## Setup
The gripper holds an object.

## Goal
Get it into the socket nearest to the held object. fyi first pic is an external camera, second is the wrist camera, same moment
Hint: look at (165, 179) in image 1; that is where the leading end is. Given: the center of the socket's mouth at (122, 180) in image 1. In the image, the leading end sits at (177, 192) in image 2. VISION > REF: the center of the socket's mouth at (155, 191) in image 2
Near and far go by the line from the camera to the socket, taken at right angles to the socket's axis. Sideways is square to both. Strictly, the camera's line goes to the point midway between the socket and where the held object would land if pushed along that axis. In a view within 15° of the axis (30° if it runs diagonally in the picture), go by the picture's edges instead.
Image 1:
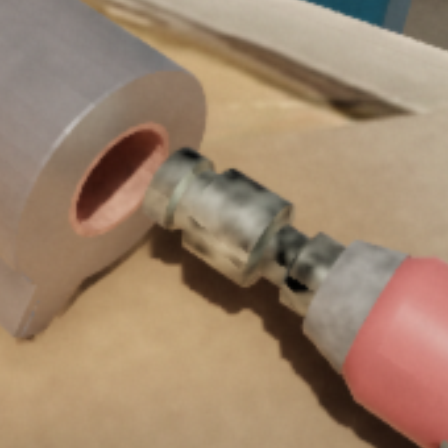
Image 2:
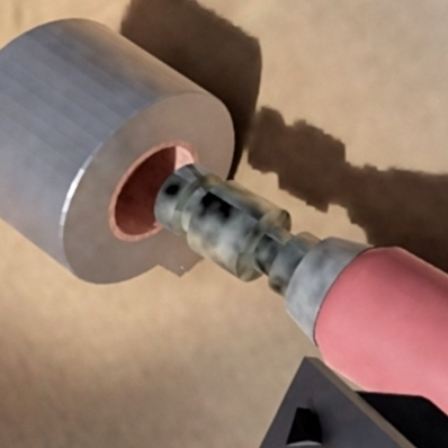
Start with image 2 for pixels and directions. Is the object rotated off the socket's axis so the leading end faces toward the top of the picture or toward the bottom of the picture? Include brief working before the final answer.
Leading end at (177, 192)
50 mm back along its center line: (366, 307)
If it were straight, that would be at (360, 321)
The difference has a component of 14.6 px toward the top of the picture
At about 5.12 px/mm, that's 14.6 / 5.12 = 2.9 mm
Its tail end leans asin(2.9 / 50) = 3° that way, so its leading end points toward the bottom of the picture
Answer: down

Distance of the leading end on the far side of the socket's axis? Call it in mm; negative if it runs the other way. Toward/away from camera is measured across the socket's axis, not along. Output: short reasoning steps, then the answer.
Image 2: leading end at (177, 192), socket at (155, 191)
Image 1: leading end at (165, 179), socket at (122, 180)
Let g be the gap along the axis, d the offset away from image 2's camera, and s the offset downward in image 2
s ≈ -2.5 mm
In image 2 it looks 3.7 mm out along the axis: 0.84 g + 0.54 d = 3.7
In image 1 it looks -5.0 mm across the axis (down is positive): 0.84 d + 0.54 s = -5.0
Solving: g = 7.2 mm, d = -4.3 mm
Answer: -4.3

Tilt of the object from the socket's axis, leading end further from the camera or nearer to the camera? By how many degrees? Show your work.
Leading end at (177, 192)
50 mm back along its center line: (366, 307)
If it were straight, that would be at (360, 321)
The difference has a component of 2.7 px nearer to the camera
At about 1.61 px/mm, that's 2.7 / 1.61 = 1.7 mm
Its tail end leans asin(1.7 / 50) = 2° that way, so its leading end points further from the camera
Answer: further, 2°

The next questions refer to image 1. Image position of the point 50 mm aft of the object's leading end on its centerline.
(397, 327)

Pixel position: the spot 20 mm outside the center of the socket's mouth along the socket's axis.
(200, 239)

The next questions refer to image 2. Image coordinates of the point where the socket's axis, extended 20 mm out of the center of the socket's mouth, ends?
(222, 239)

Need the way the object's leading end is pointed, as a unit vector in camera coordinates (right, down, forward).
[-0.83, -0.47, 0.30]

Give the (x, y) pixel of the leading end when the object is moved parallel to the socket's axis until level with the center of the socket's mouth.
(153, 175)

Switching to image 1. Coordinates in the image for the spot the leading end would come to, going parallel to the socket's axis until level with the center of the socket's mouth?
(138, 159)
